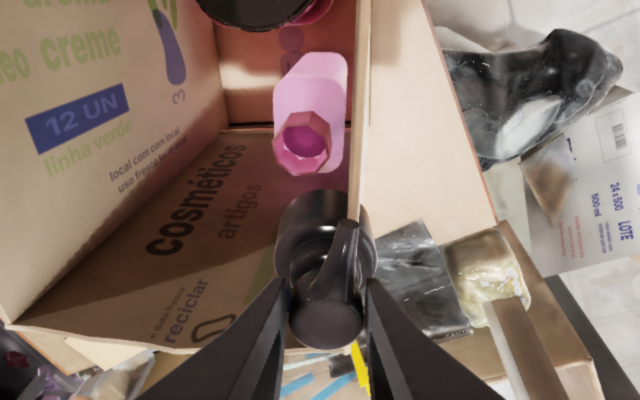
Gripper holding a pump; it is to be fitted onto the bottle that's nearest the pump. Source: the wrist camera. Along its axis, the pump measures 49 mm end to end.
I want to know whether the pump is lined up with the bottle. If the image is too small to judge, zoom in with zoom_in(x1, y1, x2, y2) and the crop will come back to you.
zoom_in(210, 10, 560, 360)
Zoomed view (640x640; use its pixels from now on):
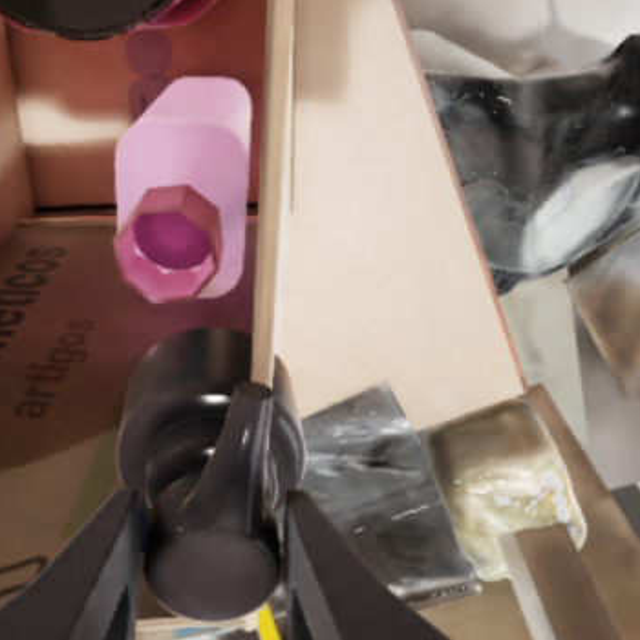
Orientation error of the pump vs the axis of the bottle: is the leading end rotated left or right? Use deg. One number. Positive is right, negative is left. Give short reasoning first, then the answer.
Leading end at [210, 401]
30 mm back along its center line: [211, 494]
If it were straight, that would be at [197, 497]
The difference has a component of 13.3 px right
At about 5.73 px/mm, that's 13.3 / 5.73 = 2.3 mm
Its back end leans asin(2.3 / 30) = 4° that way, so its leading end points left
Final answer: -4
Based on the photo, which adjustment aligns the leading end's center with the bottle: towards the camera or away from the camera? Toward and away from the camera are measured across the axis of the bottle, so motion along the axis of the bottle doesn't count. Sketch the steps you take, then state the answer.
Leading end at [210, 401], bottle at [165, 256]
Gap along the axis ≈ 54.1 mm
Pushed straight on, it lands at [225, 293]
Its miss has a component of 22.1 px away from the camera
Scale that way ≈ 3.34 px/mm
Offset = 22.1 / 3.34 = 6.6 mm
Final answer: towards
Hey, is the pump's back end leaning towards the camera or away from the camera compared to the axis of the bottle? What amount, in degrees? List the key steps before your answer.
Leading end at [210, 401]
30 mm back along its center line: [211, 494]
If it were straight, that would be at [197, 497]
The difference has a component of 5.3 px towards the camera
At about 4.42 px/mm, that's 5.3 / 4.42 = 1.2 mm
Its back end leans asin(1.2 / 30) = 2° that way, so its leading end points away from the camera
Final answer: towards, 2°
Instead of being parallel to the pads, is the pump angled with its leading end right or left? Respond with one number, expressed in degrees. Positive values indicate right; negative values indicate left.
-1
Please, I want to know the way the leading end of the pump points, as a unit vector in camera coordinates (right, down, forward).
[0.00, -0.47, 0.88]
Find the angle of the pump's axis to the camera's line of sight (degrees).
32°
